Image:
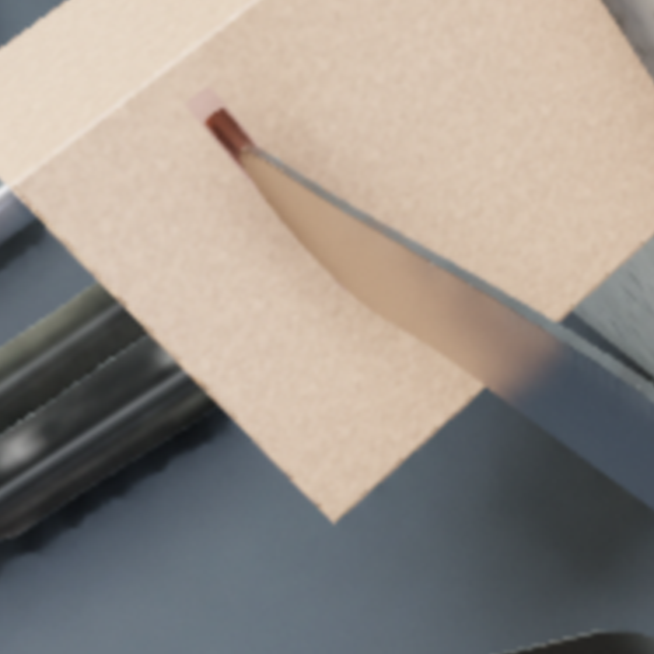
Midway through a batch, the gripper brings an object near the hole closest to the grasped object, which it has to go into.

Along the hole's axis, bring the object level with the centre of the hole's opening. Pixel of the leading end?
[272, 202]

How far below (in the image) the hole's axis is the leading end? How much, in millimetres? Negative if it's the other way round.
1

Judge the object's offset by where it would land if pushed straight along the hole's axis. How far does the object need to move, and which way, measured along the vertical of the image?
1 mm toward the top

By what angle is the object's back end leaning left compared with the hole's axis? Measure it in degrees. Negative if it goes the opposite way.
1.1

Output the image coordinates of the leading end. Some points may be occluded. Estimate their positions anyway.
[273, 203]

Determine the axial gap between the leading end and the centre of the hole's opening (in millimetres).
0 mm

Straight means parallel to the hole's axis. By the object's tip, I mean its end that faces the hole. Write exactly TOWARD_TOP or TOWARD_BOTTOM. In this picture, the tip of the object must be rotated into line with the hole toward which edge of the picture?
TOWARD_TOP

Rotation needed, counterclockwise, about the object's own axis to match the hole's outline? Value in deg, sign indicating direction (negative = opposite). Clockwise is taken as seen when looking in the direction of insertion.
3.2

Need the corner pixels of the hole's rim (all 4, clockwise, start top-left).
[202, 122], [222, 106], [351, 259], [332, 275]

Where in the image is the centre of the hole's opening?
[279, 193]

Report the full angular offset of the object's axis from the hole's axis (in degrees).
4.2 degrees
